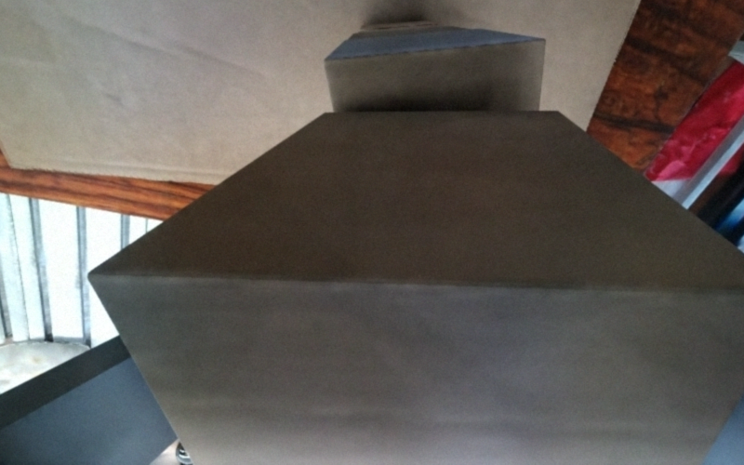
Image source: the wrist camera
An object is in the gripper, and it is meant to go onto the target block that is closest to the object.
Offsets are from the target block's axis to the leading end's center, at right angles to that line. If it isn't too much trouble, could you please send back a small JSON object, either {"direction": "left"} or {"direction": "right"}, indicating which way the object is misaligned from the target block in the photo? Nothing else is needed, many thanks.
{"direction": "left"}

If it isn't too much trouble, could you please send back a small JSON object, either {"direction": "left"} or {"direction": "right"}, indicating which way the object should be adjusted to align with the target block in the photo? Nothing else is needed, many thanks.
{"direction": "right"}

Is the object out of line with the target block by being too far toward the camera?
No

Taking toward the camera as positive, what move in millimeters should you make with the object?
12 mm

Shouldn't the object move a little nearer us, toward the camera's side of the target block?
Yes

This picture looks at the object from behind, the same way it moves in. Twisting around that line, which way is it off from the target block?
Clockwise.

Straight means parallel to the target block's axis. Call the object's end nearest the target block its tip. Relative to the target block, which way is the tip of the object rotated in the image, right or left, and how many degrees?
Right, 10 degrees

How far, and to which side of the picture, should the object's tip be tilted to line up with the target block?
10° to the left

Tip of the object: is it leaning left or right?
Right.

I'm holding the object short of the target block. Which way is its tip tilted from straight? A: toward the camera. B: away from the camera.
B

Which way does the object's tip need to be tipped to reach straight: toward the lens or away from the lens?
Toward the lens, by 6°.
